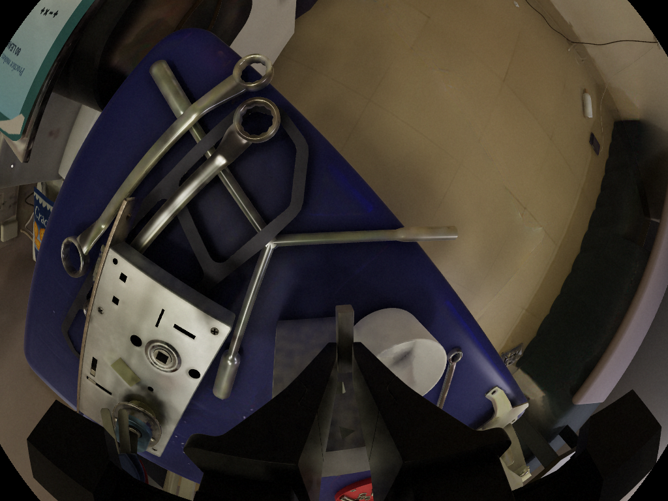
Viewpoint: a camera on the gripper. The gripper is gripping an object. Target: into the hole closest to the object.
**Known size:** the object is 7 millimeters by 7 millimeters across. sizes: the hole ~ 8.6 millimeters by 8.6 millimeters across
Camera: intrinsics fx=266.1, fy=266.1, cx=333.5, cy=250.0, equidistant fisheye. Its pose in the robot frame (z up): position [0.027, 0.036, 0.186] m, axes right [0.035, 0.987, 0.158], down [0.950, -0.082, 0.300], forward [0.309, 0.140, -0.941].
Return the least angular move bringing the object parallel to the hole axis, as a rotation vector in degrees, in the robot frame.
[0, 4, 1]
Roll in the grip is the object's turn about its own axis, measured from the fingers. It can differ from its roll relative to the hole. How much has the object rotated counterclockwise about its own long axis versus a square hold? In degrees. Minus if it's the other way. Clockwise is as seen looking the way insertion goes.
+9
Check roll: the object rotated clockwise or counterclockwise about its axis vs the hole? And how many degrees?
0°
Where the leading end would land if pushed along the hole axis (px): (344, 387)
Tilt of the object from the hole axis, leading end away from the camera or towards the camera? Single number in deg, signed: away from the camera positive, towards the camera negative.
-4
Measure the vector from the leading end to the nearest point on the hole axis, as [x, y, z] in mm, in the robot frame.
[-0.1, -4.2, -0.7]
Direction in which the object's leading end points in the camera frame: [0.02, 0.97, 0.23]
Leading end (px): (344, 368)
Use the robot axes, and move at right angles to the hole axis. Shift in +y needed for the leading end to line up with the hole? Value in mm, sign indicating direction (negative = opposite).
-4.2
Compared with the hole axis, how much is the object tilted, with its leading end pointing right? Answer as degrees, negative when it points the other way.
0
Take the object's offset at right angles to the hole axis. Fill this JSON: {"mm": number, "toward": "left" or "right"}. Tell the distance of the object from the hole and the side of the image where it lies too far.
{"mm": 4.3, "toward": "right"}
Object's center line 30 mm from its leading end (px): (344, 314)
